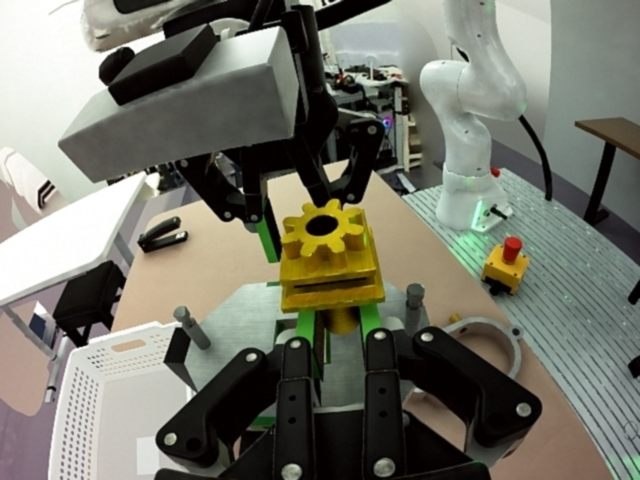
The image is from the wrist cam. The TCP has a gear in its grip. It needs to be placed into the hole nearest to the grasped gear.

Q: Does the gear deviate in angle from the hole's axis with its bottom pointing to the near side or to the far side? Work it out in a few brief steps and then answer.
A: Bottom at (341, 317)
50 mm back along its center line: (328, 256)
If it were straight, that would be at (328, 249)
The difference has a component of 6.6 px to the near side
At about 1.51 px/mm, that's 6.6 / 1.51 = 4.4 mm
Its top leans asin(4.4 / 50) = 5° that way, so its bottom points to the far side
Answer: Far side
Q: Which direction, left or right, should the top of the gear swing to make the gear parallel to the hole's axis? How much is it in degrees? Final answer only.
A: Right, 1°
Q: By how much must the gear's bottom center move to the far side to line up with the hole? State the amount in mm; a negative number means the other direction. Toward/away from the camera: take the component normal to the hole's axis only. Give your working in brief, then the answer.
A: Bottom at (341, 317), hole at (301, 340)
Gap along the axis ≈ 25.1 mm
Pushed straight in, it lands at (345, 341)
Its miss has a component of 12.7 px to the near side
Scale that way ≈ 1.32 px/mm
Offset = 12.7 / 1.32 = 9.6 mm
Answer: 9.6
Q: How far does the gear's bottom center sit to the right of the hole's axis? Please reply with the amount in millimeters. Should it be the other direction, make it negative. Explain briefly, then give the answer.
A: Bottom at (341, 317), hole at (301, 340)
Gap along the axis ≈ 25.1 mm
Pushed straight in, it lands at (345, 341)
Its miss has a component of 42.3 px right
Scale that way ≈ 1.6 px/mm
Offset = 42.3 / 1.6 = 26.4 mm
Answer: 26.4
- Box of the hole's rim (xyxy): [271, 315, 330, 366]
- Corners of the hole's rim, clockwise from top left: (276, 319), (329, 315), (330, 363), (271, 366)
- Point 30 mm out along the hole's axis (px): (290, 312)
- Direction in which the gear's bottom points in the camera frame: [0.16, 0.72, 0.68]
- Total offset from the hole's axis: 28.1 mm
